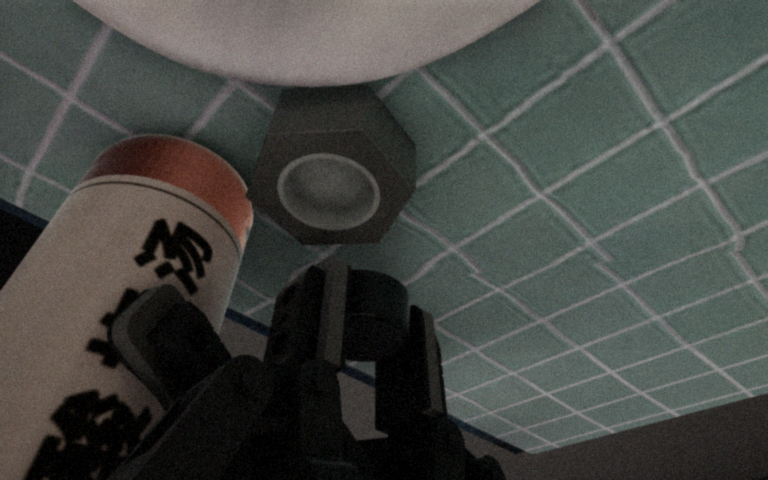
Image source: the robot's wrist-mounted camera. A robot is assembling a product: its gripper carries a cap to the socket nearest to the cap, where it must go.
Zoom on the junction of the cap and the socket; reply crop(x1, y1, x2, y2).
crop(200, 100, 510, 410)
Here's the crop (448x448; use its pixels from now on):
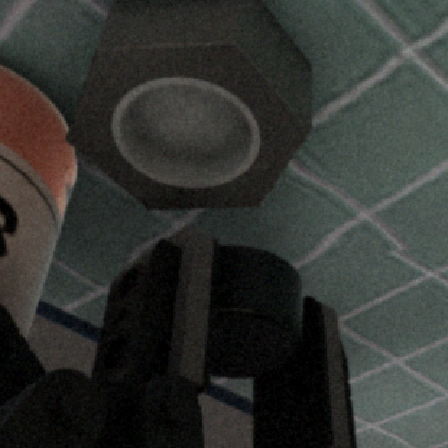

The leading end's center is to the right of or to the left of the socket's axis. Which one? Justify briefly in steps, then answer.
Leading end at [237, 285], socket at [186, 137]
Gap along the axis ≈ 27.3 mm
Pushed straight in, it lands at [244, 199]
Its miss has a component of 65.8 px right
Scale that way ≈ 4.05 px/mm
Offset = 65.8 / 4.05 = 16.2 mm
Answer: Right

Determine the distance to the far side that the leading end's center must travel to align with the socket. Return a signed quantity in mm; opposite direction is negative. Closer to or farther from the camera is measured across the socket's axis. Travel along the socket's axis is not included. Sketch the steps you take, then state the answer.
Leading end at [237, 285], socket at [186, 137]
Gap along the axis ≈ 27.3 mm
Pushed straight in, it lands at [244, 199]
Its miss has a component of 54.1 px to the far side
Scale that way ≈ 2.84 px/mm
Offset = 54.1 / 2.84 = 19.0 mm
Answer: -19.0
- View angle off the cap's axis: 55 degrees
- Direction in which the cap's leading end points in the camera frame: [0.05, -0.74, 0.67]
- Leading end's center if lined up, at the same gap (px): [170, 224]
